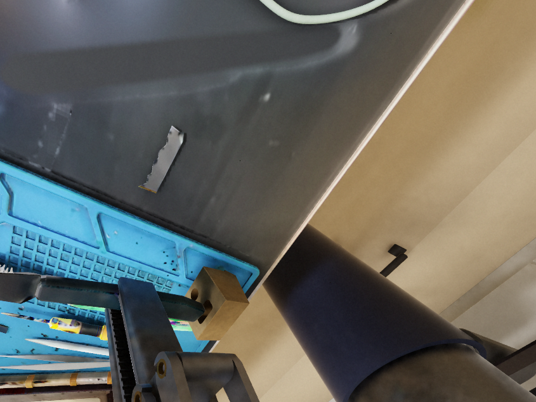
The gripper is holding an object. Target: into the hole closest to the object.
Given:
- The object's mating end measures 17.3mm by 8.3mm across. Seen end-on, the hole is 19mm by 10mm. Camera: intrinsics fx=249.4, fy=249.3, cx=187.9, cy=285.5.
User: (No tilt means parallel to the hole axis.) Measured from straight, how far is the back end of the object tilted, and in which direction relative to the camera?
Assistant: 2°, away from the camera
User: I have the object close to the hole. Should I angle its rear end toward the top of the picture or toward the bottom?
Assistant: Bottom
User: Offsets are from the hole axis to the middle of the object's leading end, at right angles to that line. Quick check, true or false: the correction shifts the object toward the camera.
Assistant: False
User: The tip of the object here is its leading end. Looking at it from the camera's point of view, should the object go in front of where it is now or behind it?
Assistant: behind
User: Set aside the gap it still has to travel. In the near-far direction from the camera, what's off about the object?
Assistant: It's too near the camera.
